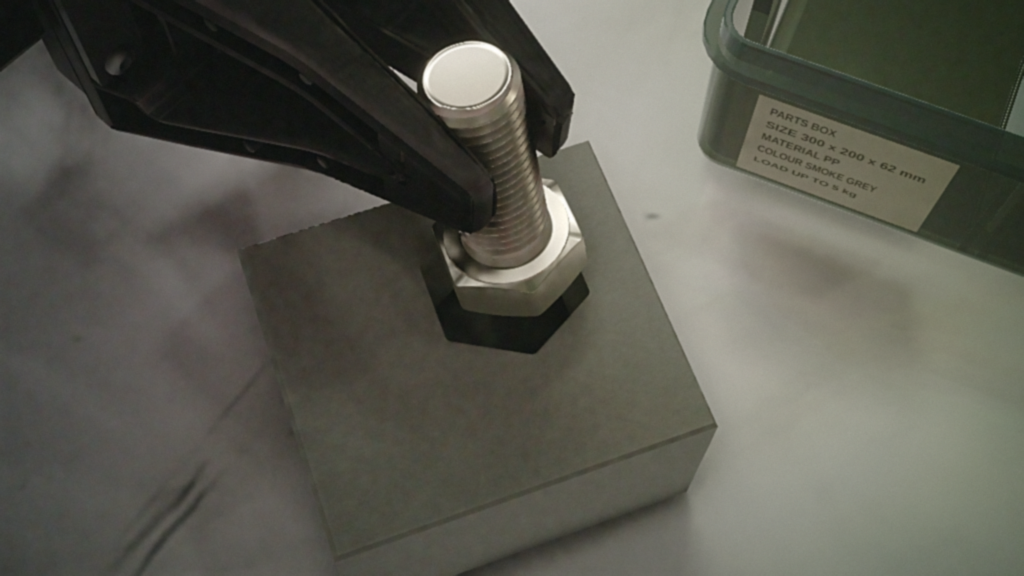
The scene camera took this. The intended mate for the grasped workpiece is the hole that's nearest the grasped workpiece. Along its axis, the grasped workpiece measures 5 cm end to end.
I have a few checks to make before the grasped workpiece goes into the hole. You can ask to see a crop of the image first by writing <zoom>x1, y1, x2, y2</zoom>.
<zoom>260, 30, 690, 460</zoom>
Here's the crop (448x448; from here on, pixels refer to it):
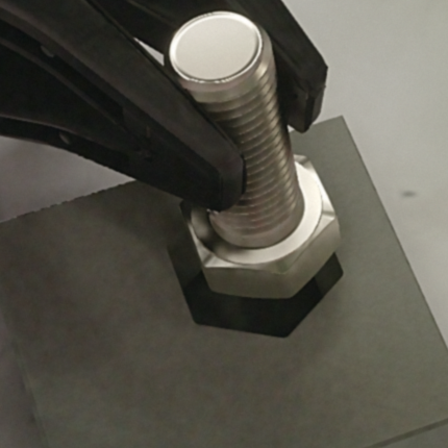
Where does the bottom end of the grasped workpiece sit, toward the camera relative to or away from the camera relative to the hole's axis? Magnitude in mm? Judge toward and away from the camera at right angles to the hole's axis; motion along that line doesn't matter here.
1.9 mm away
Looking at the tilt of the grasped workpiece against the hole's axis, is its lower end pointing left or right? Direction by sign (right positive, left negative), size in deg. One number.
9
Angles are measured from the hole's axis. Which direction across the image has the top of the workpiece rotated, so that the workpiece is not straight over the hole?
Left
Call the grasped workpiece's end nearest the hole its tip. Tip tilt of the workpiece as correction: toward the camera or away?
As correction, the tip should be tilted 7° away from the camera.
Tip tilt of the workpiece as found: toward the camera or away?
As found, the tip is tilted 7° toward the camera.
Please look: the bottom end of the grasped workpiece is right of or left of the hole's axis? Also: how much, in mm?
1.6 mm right
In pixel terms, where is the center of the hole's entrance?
(254, 260)
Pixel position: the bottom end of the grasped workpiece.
(264, 239)
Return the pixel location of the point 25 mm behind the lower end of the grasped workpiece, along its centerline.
(242, 153)
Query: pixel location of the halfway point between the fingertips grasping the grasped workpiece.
(267, 137)
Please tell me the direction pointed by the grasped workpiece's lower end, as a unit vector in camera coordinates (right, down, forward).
[0.14, 0.52, 0.84]
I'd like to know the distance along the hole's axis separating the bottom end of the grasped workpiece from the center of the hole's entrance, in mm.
4.3
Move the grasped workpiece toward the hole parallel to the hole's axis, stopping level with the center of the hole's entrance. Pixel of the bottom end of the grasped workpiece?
(263, 250)
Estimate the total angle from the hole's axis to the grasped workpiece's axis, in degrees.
11
